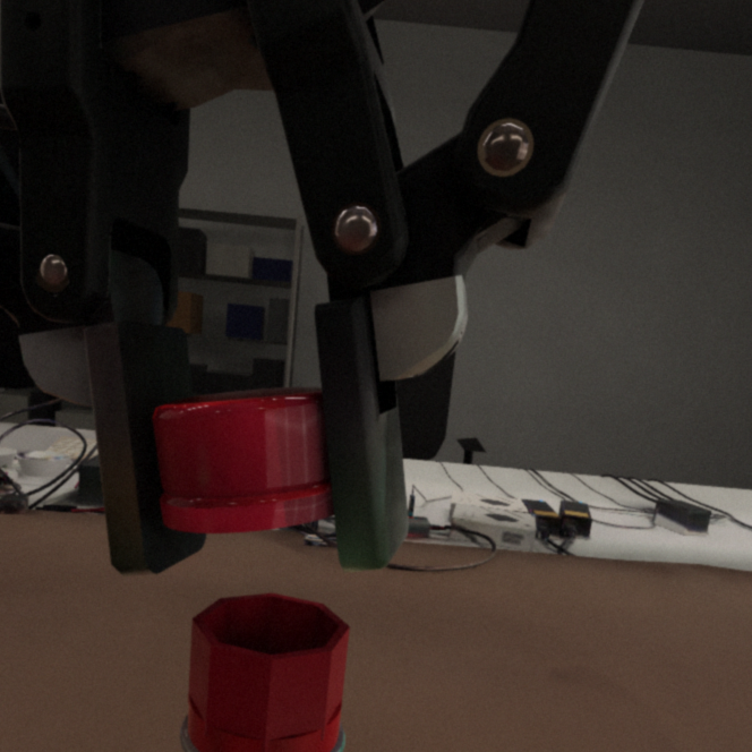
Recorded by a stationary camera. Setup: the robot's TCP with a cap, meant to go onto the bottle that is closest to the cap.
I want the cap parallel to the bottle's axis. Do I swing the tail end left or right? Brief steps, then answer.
Bottom at (259, 508)
10 mm back along its center line: (252, 444)
If it were straight, that would be at (264, 444)
The difference has a component of 11.7 px left
At about 6.66 px/mm, that's 11.7 / 6.66 = 1.8 mm
Its tail end leans asin(1.8 / 10) = 10° that way, so its bottom points right
Answer: right

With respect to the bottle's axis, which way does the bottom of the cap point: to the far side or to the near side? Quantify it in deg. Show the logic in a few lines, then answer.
If it were straight, the cap would be seen about 75° from end-on
It's seen about 79° from end-on
Its tail end leans 79 - 75 = 4° to the far side, so its bottom points to the near side
Answer: 4° to the near side

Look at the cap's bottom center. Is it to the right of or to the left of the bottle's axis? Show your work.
Bottom at (259, 508), bottle at (271, 622)
Gap along the axis ≈ 17.0 mm
Pushed straight on, it lands at (252, 611)
Its miss has a component of 20.0 px left
Scale that way ≈ 6.4 px/mm
Offset = 20.0 / 6.4 = 3.1 mm
Answer: left

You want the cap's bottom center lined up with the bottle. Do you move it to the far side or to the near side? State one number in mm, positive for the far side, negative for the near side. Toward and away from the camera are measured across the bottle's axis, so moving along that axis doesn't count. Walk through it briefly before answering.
Bottom at (259, 508), bottle at (271, 622)
Gap along the axis ≈ 17.0 mm
Pushed straight on, it lands at (252, 611)
Its miss has a component of 9.5 px to the far side
Scale that way ≈ 2.64 px/mm
Offset = 9.5 / 2.64 = 3.6 mm
Answer: -3.6
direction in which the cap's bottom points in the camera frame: [0.09, 0.98, 0.17]
